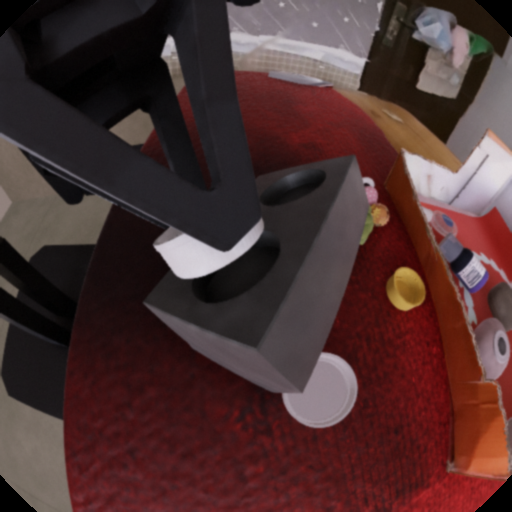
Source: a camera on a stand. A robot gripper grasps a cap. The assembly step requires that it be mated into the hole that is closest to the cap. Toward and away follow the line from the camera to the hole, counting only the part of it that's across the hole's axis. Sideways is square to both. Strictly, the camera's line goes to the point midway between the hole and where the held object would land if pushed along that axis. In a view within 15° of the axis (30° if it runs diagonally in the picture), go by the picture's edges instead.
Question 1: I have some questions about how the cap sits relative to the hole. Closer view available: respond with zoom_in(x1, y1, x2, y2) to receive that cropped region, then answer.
zoom_in(150, 170, 330, 350)
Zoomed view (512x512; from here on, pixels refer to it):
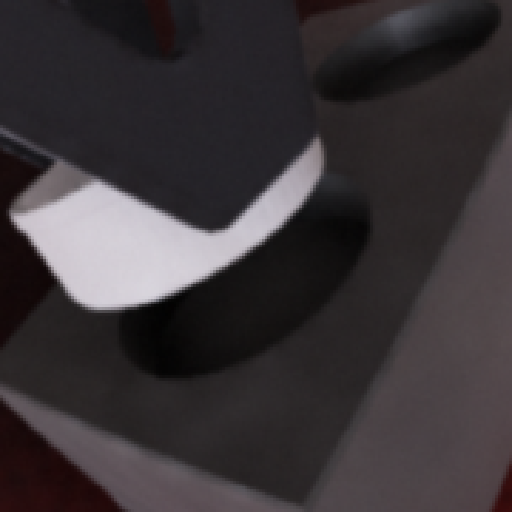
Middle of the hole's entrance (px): x=236, y=263
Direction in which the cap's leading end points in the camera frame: [0.43, 0.81, 0.39]
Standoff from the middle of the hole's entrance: 0.62 cm
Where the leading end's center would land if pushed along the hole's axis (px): x=226, y=264
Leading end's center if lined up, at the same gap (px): x=209, y=224
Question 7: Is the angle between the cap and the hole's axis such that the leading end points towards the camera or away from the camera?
Towards
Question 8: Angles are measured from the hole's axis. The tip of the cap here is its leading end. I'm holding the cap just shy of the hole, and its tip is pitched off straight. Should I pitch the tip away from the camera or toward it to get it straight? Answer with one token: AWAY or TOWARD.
AWAY
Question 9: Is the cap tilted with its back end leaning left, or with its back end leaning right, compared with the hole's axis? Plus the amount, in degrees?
Right, 4°
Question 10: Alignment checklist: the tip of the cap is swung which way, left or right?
left
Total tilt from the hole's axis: 9°
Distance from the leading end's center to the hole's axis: 0.16 cm
